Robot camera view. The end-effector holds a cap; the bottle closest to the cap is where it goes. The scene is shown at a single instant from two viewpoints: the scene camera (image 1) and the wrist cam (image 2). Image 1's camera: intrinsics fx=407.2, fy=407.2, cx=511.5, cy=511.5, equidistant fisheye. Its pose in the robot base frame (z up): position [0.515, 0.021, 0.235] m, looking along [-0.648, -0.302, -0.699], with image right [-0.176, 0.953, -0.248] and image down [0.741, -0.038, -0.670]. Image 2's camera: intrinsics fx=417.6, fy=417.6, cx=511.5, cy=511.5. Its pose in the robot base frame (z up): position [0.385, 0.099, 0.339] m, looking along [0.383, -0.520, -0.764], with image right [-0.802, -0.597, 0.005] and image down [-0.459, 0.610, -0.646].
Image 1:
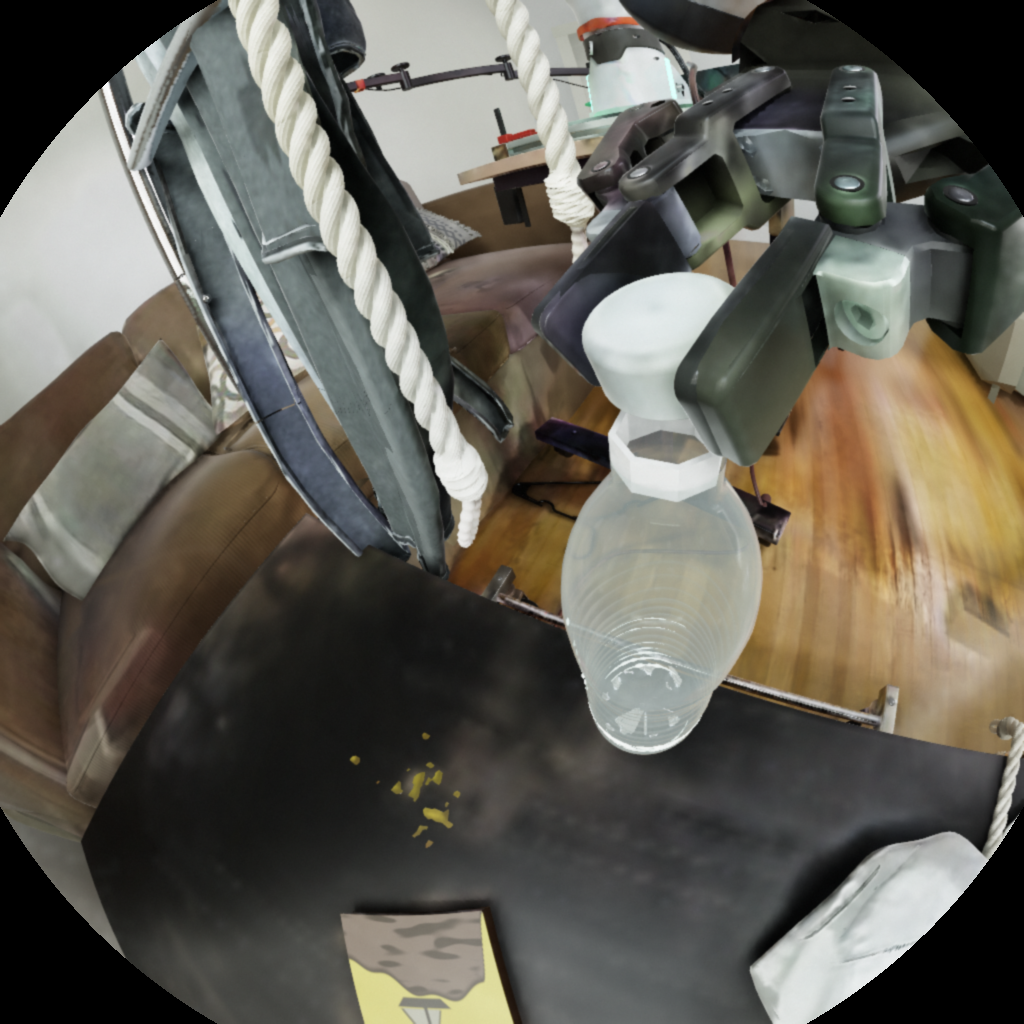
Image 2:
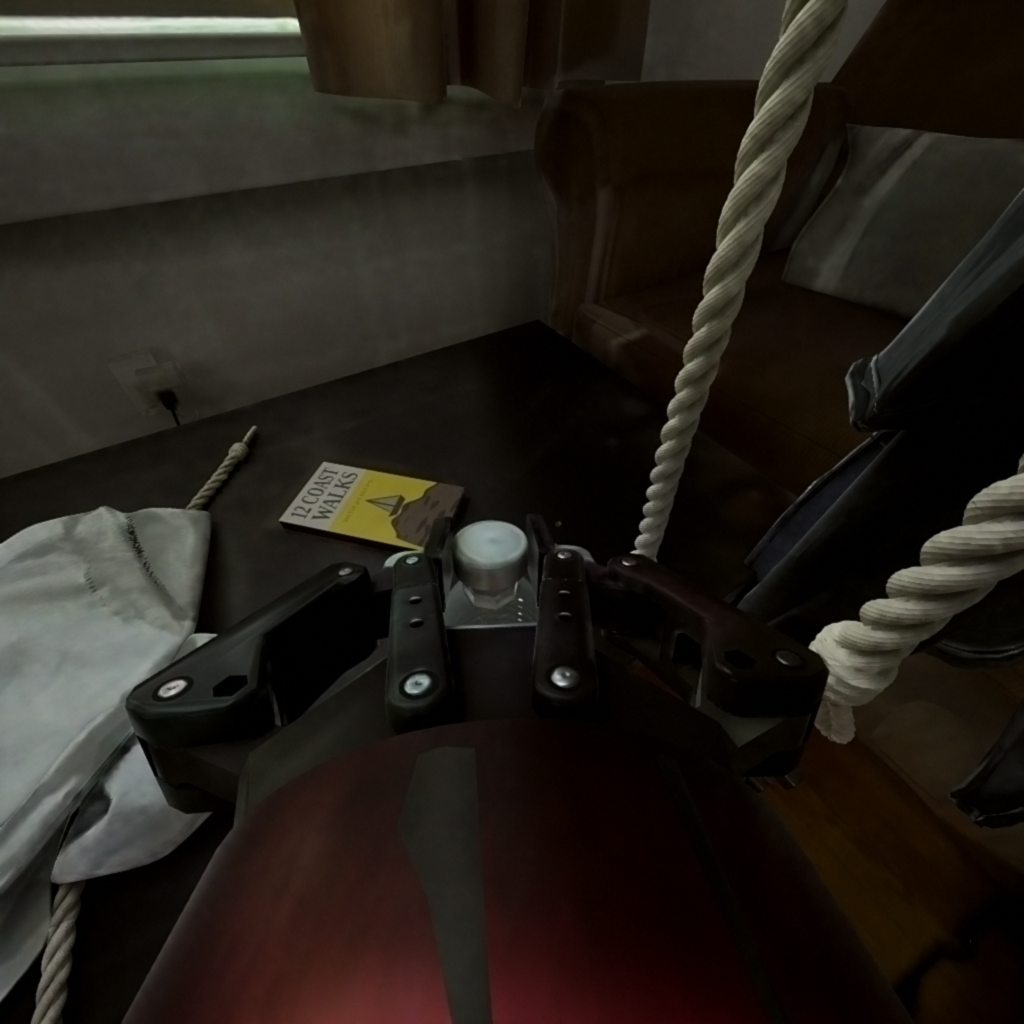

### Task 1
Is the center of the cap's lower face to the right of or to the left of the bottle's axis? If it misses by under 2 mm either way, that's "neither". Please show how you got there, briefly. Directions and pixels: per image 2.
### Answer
Leading end at [490, 564], bottle at [490, 575]
Gap along the axis ≈ 13.1 mm
Pushed straight on, it lands at [491, 581]
Its miss has a component of 0.8 px to the right
Scale that way ≈ 2.36 px/mm
Offset = 0.8 / 2.36 = 0.3 mm
Final answer: neither
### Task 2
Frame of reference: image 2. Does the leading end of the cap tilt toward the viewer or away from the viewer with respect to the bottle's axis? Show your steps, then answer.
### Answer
Leading end at [490, 564]
10 mm back along its center line: [489, 544]
If it were straight, that would be at [489, 549]
The difference has a component of 5.8 px away from the viewer
At about 2.14 px/mm, that's 5.8 / 2.14 = 2.7 mm
Its rear end leans asin(2.7 / 10) = 16° that way, so its leading end points toward the viewer
Final answer: toward
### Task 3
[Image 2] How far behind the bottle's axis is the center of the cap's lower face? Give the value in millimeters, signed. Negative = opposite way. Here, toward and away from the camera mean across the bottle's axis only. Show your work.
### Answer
Image 2: leading end at [490, 564], bottle at [490, 575]
Image 1: leading end at [676, 363], bottle at [668, 428]
Let g be the gap along the axis, d the offset away from image 2's camera, and s the offset to the right in image 2
s ≈ 0.3 mm
In image 2 it looks 4.2 mm out along the axis: 0.53 g + 0.85 d = 4.2
In image 1 it looks 12.1 mm out along the axis: 0.8 g - 0.44 d + 0.4 s = 12.1
Solving: g = 13.2 mm, d = -3.3 mm
Final answer: -3.3
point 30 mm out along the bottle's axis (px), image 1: [659, 280]
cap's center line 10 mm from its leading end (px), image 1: [663, 319]
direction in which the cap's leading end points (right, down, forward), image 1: [0.47, 0.51, 0.72]
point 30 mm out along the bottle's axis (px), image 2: [487, 532]
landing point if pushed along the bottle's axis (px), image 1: [677, 421]
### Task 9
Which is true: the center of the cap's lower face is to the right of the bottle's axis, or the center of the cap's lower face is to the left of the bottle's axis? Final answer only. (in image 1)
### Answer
right
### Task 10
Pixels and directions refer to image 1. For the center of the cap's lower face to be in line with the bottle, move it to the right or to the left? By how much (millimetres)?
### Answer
1.9 mm left
